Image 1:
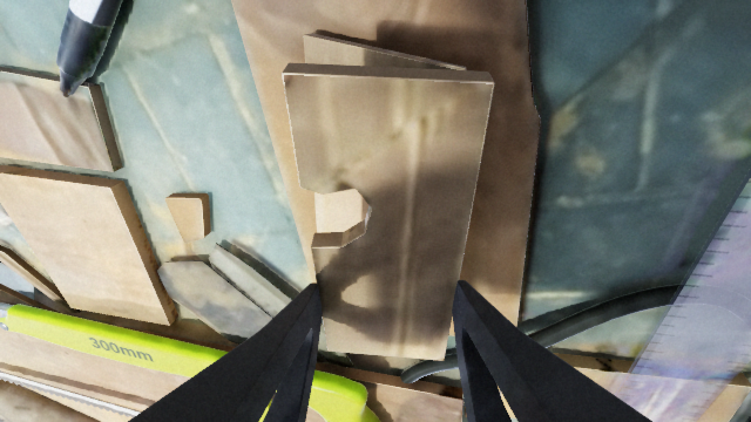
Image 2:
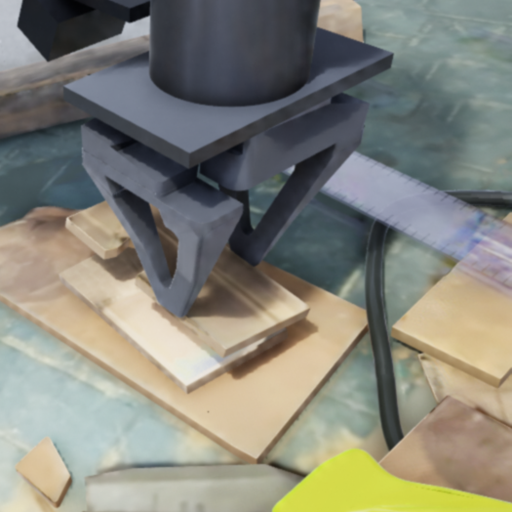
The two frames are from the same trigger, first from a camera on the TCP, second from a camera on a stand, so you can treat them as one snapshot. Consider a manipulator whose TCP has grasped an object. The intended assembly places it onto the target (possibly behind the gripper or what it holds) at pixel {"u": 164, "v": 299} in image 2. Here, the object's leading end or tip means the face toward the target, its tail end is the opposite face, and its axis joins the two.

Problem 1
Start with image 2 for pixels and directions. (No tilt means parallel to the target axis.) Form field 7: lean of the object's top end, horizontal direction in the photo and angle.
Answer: Right, 11°

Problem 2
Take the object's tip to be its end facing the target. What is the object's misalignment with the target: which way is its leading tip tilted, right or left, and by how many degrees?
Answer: Left, 11 degrees

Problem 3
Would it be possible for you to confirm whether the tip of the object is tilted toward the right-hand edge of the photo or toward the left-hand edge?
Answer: It is tilted toward the left-hand edge.

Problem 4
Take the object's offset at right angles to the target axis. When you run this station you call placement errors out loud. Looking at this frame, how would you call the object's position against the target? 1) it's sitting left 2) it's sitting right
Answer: 2

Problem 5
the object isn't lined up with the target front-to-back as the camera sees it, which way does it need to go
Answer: back, away from the camera

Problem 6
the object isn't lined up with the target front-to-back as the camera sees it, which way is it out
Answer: forward, toward the camera

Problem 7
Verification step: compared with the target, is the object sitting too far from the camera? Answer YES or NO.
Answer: NO

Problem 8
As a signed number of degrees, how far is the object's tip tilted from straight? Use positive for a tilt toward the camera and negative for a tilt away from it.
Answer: +3°

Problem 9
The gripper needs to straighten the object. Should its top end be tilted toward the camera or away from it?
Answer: toward

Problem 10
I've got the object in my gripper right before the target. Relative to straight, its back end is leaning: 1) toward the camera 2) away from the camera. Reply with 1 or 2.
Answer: 2
